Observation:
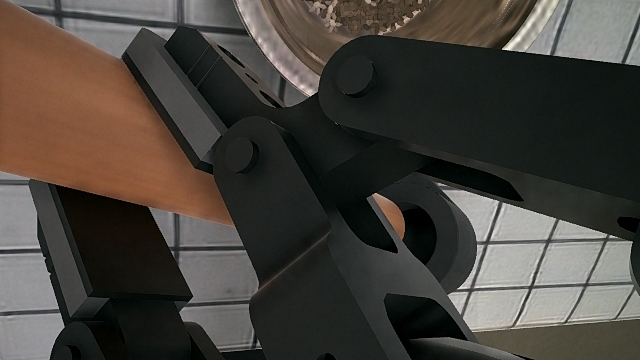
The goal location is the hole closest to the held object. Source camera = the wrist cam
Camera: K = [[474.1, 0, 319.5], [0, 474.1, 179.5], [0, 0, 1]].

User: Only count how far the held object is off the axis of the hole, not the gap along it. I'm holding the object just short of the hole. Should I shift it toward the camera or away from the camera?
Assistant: I should shift it toward the camera.
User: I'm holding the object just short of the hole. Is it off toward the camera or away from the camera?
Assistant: It's off away from the camera.
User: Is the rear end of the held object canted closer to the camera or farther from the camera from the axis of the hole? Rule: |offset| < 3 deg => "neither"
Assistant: neither
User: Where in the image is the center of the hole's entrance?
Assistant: [400, 238]
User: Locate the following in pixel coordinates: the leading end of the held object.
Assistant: [376, 228]
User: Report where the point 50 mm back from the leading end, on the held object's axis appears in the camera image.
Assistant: [313, 205]
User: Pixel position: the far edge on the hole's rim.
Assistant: [369, 226]
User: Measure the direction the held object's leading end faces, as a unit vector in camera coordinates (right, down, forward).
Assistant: [0.52, 0.24, 0.82]
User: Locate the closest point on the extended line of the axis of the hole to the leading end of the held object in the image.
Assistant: [393, 235]
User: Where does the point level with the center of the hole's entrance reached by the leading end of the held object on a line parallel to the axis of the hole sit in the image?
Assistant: [384, 231]
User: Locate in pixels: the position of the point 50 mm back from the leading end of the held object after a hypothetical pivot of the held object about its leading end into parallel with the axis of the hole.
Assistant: [314, 206]
